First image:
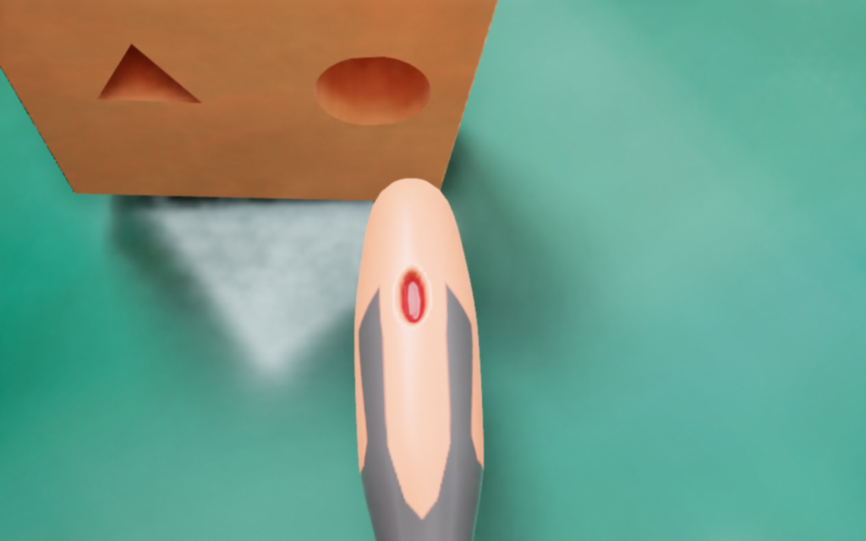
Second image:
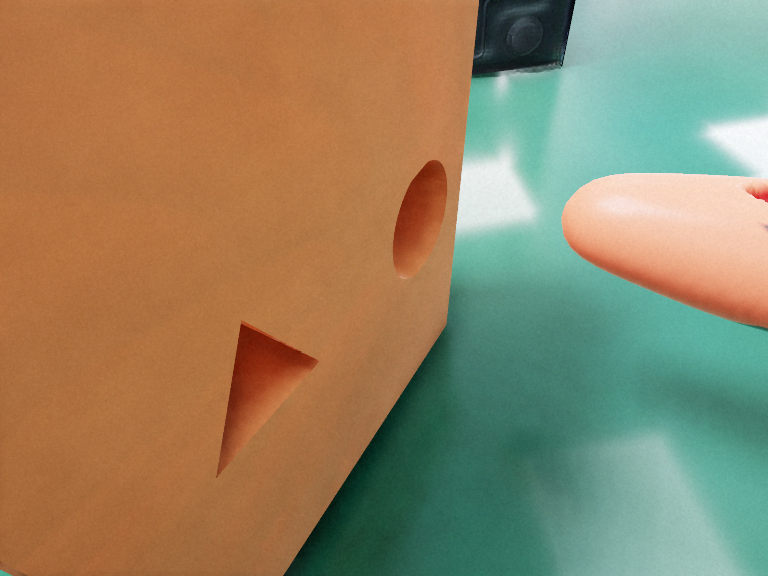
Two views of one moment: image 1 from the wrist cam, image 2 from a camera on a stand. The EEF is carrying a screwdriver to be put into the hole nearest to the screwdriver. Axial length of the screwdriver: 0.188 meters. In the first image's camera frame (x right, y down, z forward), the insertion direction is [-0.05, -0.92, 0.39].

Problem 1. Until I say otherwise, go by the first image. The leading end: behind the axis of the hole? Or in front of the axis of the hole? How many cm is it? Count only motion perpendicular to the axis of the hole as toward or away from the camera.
0.6 cm in front

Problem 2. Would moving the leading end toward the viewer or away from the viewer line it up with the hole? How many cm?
0.6 cm away

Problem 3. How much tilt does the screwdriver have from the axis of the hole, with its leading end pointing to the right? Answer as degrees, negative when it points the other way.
-0.1

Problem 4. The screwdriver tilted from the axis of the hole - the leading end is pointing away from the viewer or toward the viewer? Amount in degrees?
0.4 degrees away
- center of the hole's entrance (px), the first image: (372, 93)
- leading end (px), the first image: (409, 183)
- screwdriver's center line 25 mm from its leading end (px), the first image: (414, 290)
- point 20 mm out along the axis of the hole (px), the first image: (374, 166)
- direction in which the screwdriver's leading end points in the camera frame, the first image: [-0.05, -0.92, 0.39]
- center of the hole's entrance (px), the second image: (422, 221)
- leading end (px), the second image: (563, 210)
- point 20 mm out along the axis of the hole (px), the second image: (508, 245)
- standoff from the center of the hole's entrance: 2.8 cm
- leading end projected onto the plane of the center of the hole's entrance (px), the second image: (436, 182)
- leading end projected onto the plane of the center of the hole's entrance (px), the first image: (405, 77)
